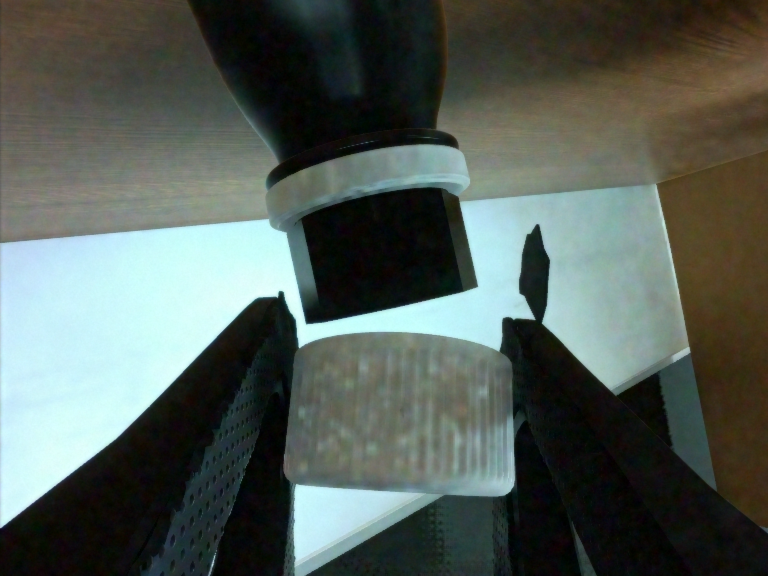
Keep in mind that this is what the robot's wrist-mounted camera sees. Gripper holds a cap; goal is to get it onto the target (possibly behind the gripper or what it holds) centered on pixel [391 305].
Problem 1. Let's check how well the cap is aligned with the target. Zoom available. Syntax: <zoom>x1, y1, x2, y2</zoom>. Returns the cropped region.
<zoom>260, 130, 660, 530</zoom>
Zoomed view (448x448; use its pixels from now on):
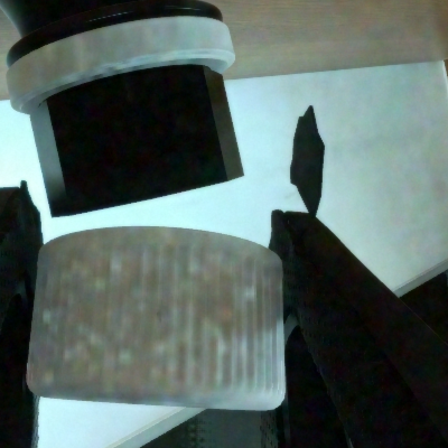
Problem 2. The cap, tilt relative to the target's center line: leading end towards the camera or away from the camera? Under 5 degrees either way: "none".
away
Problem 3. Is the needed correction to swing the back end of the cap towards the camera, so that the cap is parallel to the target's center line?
no
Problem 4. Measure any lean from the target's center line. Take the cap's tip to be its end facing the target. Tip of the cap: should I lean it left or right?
Left.
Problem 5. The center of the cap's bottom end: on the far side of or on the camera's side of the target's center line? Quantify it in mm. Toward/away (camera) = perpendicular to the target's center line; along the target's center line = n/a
Can't tell exactly from this view: probably between 17 mm to the camera's side and 5 mm to the far side. I'd look again from closer, or from another side.
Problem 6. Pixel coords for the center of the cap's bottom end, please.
(159, 263)
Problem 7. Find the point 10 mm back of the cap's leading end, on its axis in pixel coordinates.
(155, 344)
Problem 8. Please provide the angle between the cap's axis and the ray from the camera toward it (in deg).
75.5
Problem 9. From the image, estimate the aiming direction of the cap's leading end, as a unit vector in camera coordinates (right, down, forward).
[0.05, -0.92, 0.40]
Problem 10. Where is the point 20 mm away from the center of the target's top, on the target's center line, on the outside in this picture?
(180, 349)
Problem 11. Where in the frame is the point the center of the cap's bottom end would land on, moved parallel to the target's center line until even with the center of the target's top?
(144, 197)
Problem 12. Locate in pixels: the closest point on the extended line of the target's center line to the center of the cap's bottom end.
(162, 262)
